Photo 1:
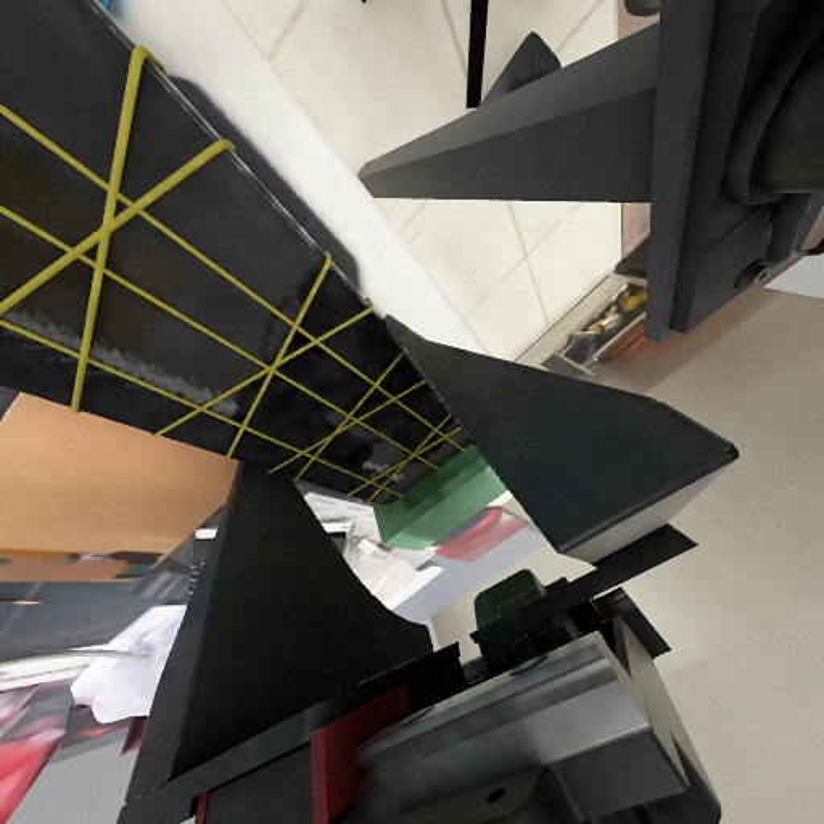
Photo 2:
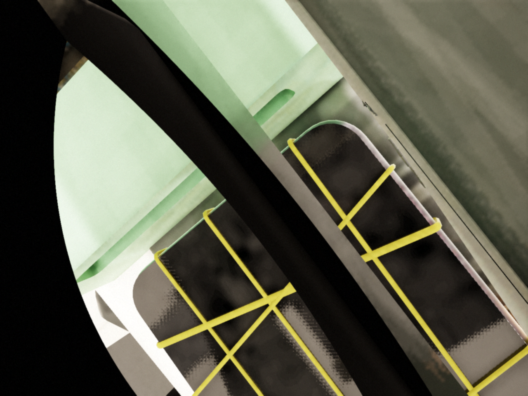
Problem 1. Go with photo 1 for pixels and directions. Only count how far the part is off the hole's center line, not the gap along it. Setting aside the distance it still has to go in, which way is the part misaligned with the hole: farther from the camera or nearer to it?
Farther
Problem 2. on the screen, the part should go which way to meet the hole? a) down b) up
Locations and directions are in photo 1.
b
